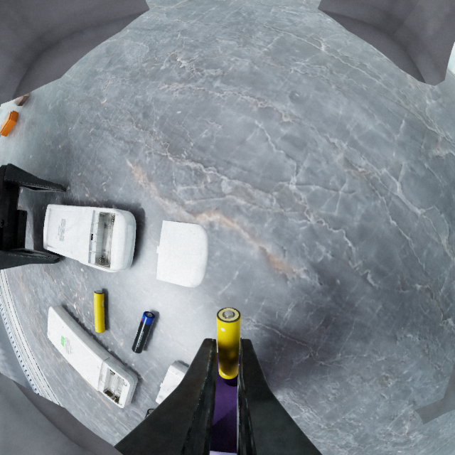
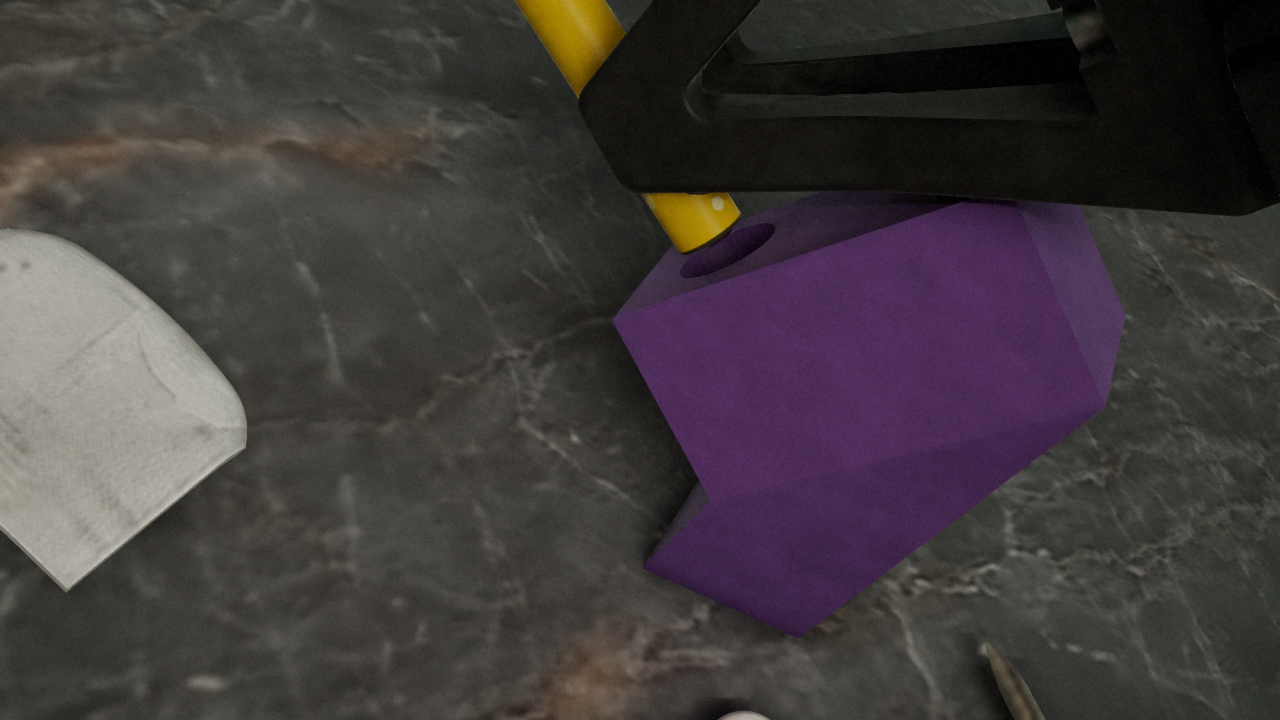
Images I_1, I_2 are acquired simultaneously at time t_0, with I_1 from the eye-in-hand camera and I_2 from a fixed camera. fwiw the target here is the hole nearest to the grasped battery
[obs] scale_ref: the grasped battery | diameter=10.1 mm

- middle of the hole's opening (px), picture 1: (234, 374)
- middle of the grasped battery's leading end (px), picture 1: (228, 372)
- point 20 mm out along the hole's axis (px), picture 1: (235, 355)
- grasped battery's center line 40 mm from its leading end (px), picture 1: (228, 318)
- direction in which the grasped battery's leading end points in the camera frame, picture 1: [0.00, 0.95, 0.31]
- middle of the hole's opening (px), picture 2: (727, 250)
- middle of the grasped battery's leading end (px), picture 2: (714, 239)
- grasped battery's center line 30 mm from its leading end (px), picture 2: (594, 54)
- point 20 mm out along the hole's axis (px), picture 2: (663, 124)
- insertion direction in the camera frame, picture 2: [0.46, 0.84, 0.30]
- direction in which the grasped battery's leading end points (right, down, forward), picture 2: [0.54, 0.80, 0.24]
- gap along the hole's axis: 3.1 mm
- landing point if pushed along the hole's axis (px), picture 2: (724, 258)
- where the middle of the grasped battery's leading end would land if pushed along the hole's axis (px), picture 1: (228, 375)

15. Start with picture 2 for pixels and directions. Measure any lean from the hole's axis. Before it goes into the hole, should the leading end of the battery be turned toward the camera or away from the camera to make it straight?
away

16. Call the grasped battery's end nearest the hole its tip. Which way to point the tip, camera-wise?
Away from the camera.

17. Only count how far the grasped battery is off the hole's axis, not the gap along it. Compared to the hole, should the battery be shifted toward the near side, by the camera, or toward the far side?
Toward the far side, 3.2 mm.

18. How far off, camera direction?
3.2 mm too close to the camera.

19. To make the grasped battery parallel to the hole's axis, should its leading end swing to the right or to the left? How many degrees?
left, 6°

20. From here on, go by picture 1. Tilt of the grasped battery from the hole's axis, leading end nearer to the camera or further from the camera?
nearer
